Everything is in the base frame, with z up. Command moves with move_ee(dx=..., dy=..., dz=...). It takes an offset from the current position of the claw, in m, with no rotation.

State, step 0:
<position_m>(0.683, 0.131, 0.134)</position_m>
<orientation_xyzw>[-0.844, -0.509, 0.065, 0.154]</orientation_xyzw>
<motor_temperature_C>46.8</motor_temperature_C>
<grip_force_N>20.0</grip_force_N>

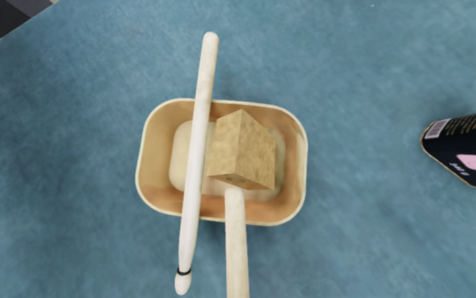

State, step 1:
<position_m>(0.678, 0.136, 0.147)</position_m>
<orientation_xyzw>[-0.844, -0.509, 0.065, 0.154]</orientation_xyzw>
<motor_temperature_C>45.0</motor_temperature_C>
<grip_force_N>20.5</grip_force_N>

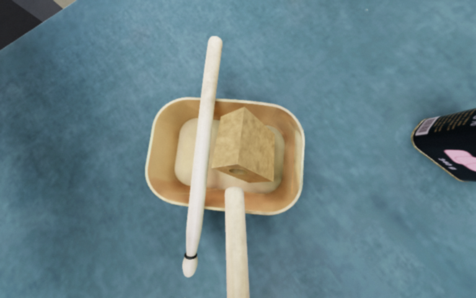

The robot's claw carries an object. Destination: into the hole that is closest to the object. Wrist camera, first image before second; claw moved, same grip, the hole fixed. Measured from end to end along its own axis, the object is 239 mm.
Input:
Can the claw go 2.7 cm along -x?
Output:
move_ee(dx=-0.027, dy=0.000, dz=0.000)

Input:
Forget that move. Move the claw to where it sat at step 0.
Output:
move_ee(dx=0.005, dy=-0.005, dz=-0.013)
